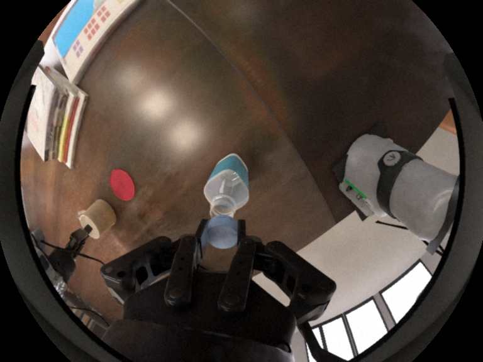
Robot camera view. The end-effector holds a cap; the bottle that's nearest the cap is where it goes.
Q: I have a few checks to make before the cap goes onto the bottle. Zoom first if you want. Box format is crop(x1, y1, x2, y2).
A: crop(170, 180, 270, 280)
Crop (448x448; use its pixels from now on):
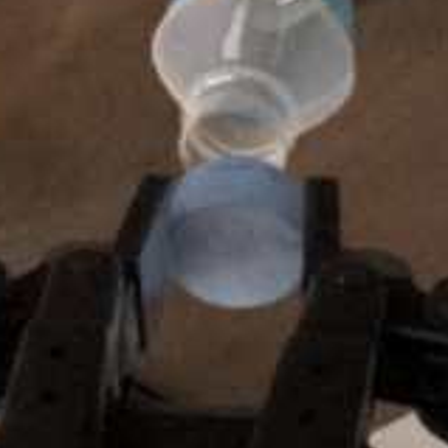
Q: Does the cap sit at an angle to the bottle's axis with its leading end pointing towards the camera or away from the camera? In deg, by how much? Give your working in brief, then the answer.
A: If it were straight, the cap would be seen about 39° from end-on
It's seen about 37° from end-on
Its rear end leans 39 - 37 = 2° towards the camera, so its leading end points away from the camera
So: away, 2°
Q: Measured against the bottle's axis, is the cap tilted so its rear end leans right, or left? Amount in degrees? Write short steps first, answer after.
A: Leading end at (240, 213)
10 mm back along its center line: (236, 241)
If it were straight, that would be at (235, 242)
The difference has a component of 1.4 px right
At about 4.77 px/mm, that's 1.4 / 4.77 = 0.3 mm
Its rear end leans asin(0.3 / 10) = 2° that way, so its leading end points left
So: right, 2°
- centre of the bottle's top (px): (232, 154)
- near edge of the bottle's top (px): (241, 109)
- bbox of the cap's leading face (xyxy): [171, 154, 310, 265]
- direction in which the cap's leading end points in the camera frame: [-0.01, -0.35, 0.93]
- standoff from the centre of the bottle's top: 24.0 mm
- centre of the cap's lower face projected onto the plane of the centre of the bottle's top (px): (251, 153)
